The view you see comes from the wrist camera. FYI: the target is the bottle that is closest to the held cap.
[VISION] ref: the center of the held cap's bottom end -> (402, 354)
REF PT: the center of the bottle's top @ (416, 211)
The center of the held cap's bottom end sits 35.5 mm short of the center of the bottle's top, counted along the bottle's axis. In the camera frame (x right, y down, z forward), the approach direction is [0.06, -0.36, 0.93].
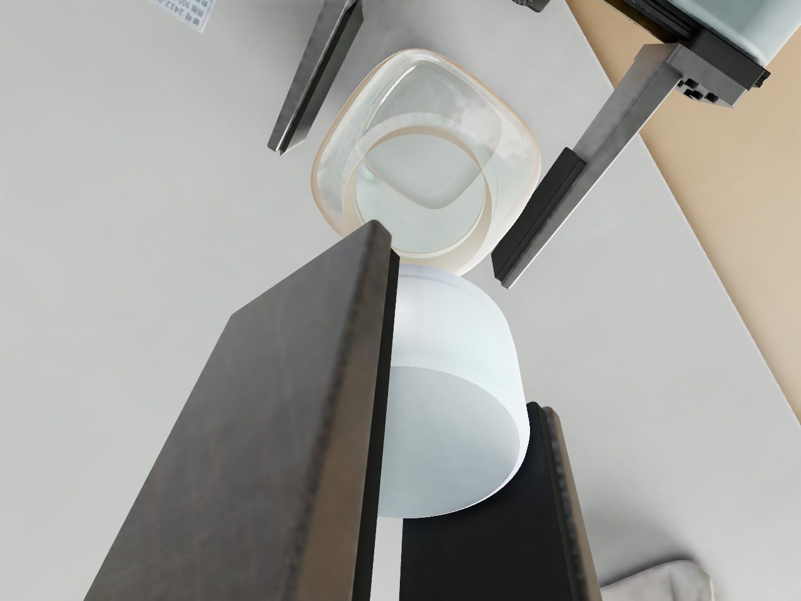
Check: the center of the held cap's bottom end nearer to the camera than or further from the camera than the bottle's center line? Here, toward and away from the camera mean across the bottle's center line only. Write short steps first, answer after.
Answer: Leading end at (402, 354), bottle at (416, 211)
Gap along the axis ≈ 35.5 mm
Pushed straight on, it lands at (411, 284)
Its miss has a component of 73.0 px further from the camera
Scale that way ≈ 4.3 px/mm
Offset = 73.0 / 4.3 = 17.0 mm
Final answer: further
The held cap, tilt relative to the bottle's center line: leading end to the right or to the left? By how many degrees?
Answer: 4° left
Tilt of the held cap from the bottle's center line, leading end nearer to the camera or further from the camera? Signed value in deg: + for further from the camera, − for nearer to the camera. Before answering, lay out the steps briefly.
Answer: If it were straight, the held cap would be seen about 27° from end-on
It's seen about 43° from end-on
Its back end leans 43 - 27 = 16° further from the camera, so its leading end points nearer to the camera
Final answer: -16
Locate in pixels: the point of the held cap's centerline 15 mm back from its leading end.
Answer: (400, 421)
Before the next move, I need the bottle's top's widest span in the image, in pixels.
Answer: 151
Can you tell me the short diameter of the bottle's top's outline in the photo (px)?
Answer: 146
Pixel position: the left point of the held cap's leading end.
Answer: (293, 344)
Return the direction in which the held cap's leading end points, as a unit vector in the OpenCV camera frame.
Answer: [0.02, -0.61, 0.79]
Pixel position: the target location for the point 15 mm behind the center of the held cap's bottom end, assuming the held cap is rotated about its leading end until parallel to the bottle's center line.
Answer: (397, 399)
